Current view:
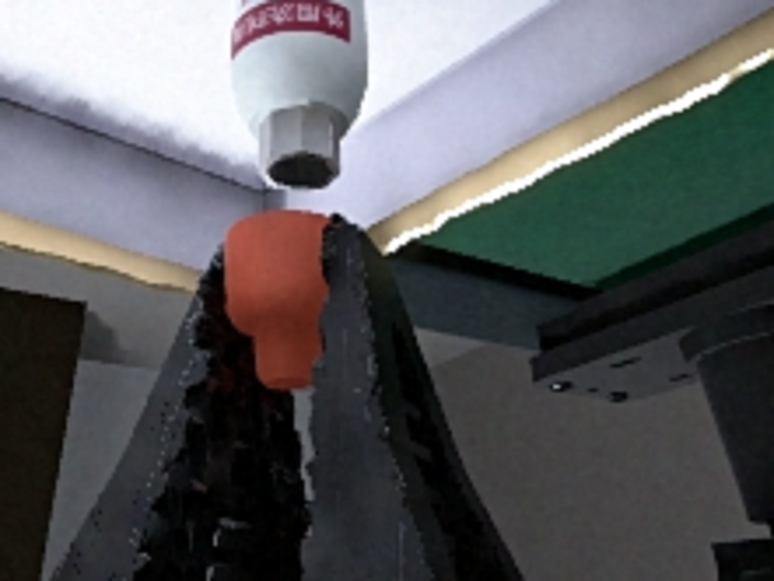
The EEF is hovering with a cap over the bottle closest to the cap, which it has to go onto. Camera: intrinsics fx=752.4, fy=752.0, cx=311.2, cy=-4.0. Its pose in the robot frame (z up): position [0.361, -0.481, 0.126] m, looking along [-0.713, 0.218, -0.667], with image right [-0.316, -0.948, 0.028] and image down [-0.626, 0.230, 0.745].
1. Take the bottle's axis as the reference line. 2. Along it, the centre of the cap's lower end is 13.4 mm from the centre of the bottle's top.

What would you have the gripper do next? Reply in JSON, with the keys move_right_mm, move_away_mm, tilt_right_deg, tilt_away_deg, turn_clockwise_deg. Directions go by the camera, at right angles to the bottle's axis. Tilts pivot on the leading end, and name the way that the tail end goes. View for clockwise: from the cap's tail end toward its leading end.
{"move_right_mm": 2.2, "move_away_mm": 4.7, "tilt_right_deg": -1, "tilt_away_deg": -1, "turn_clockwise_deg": 0}

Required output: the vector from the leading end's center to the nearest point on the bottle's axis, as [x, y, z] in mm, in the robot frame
[-5.1, -0.6, 0.0]

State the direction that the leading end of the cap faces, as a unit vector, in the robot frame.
[0.02, 0.00, -1.00]

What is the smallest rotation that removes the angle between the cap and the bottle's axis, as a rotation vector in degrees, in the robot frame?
[0, 1, 0]

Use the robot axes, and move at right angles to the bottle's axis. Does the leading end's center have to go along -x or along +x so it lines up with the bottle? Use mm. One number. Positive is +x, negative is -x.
-5

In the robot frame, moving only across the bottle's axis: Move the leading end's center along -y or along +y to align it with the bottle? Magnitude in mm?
1 mm -y
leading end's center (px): [286, 236]
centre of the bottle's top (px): [299, 173]
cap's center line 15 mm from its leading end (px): [288, 337]
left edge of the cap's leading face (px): [225, 238]
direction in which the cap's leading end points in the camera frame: [-0.04, -0.76, 0.65]
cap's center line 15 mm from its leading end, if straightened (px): [287, 337]
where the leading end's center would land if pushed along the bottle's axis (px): [286, 159]
